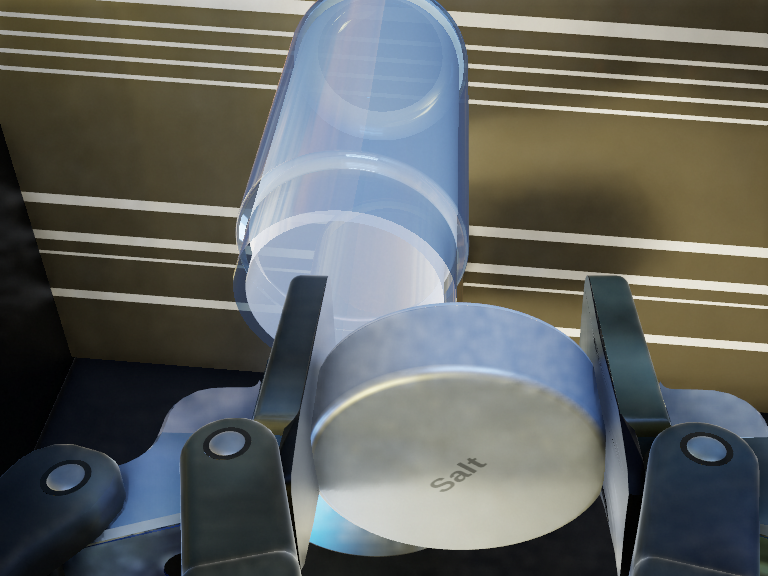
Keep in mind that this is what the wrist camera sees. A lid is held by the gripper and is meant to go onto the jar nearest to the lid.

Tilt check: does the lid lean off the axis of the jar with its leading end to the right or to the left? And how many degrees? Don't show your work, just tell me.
left, 1 deg
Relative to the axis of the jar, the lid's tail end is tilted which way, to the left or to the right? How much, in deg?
right, 1 deg
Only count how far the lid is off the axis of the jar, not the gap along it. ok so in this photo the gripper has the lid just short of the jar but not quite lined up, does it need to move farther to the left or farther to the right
farther to the left
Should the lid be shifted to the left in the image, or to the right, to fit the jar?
It should be shifted to the left.
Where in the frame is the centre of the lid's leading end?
(455, 402)
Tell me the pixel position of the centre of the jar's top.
(350, 256)
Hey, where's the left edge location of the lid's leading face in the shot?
(313, 392)
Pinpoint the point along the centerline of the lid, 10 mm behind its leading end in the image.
(456, 455)
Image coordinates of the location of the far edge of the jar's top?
(348, 335)
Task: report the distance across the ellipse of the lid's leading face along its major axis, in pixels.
287 px
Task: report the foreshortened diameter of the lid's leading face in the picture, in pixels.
183 px
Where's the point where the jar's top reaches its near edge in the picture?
(352, 161)
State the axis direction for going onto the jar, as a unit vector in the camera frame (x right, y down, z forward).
[0.07, -0.68, 0.73]
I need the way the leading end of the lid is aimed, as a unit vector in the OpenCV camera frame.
[0.05, -0.68, 0.73]
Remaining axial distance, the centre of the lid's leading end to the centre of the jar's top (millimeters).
33 mm
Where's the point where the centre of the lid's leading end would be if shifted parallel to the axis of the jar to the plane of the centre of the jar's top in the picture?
(457, 263)
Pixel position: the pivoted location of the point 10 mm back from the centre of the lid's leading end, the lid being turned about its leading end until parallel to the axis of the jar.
(455, 455)
